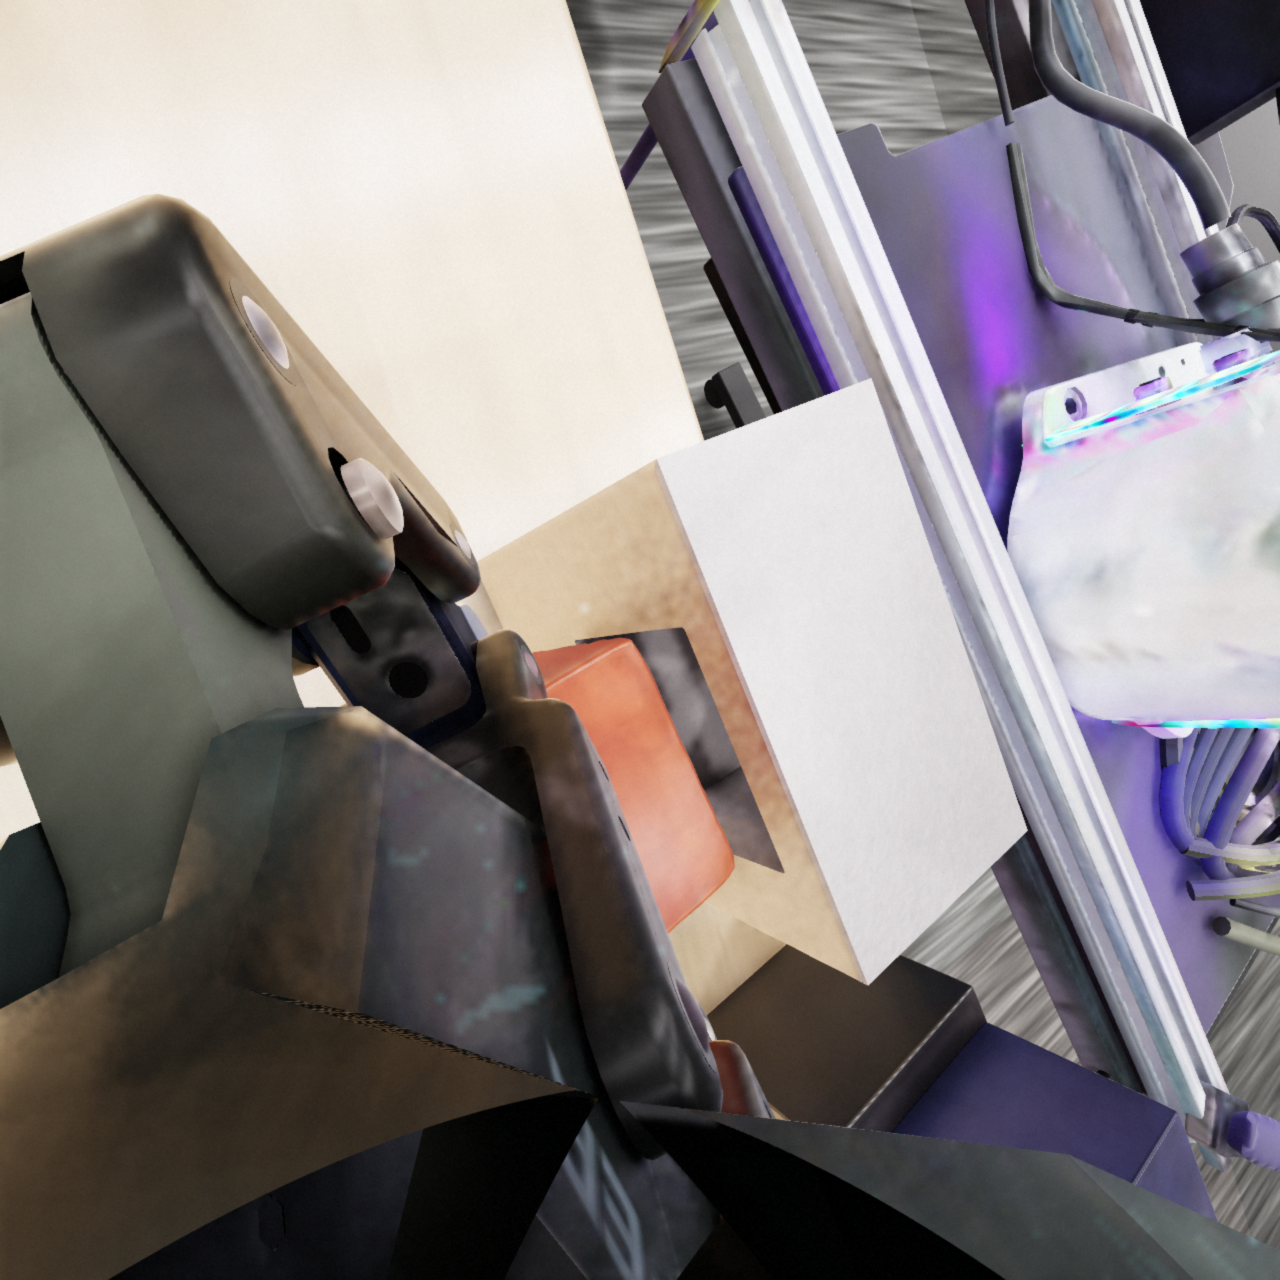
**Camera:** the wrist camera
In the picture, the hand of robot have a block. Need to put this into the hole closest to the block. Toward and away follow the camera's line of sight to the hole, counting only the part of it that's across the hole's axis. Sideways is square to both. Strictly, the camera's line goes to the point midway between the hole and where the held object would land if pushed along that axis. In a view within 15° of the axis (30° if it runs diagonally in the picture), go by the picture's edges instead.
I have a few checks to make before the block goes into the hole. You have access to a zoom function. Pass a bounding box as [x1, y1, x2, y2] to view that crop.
[330, 500, 870, 1040]
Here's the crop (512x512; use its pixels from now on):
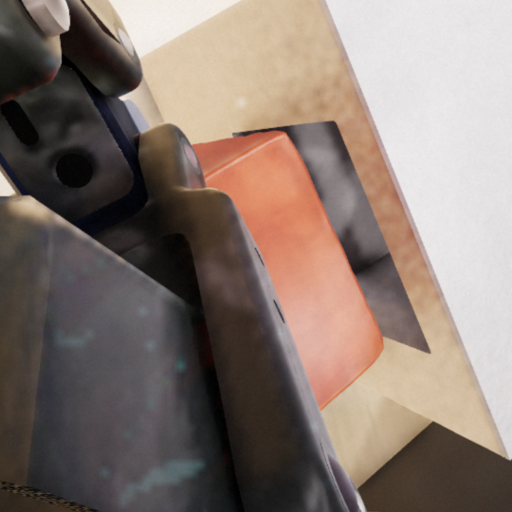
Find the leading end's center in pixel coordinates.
(277, 235)
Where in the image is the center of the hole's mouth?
(319, 230)
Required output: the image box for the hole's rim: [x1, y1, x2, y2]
[231, 119, 432, 354]
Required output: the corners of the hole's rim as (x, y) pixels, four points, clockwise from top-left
(231, 133), (335, 119), (432, 354), (308, 308)
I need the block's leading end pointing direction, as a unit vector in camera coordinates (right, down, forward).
[0.74, -0.43, 0.51]
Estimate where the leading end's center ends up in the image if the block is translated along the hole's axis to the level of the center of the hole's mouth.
(310, 216)
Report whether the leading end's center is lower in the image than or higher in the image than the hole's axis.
higher
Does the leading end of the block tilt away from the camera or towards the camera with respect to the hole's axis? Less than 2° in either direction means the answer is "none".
away
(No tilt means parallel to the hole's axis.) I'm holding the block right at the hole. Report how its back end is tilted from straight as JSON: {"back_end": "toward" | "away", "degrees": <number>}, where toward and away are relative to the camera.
{"back_end": "toward", "degrees": 4.0}
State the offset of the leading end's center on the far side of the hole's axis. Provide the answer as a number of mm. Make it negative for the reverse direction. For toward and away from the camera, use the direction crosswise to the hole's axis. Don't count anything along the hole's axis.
0.4
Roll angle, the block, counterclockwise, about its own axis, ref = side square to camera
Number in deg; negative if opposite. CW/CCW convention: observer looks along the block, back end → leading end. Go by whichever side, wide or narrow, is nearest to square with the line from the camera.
-18.8
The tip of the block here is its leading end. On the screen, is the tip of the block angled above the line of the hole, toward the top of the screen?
Yes
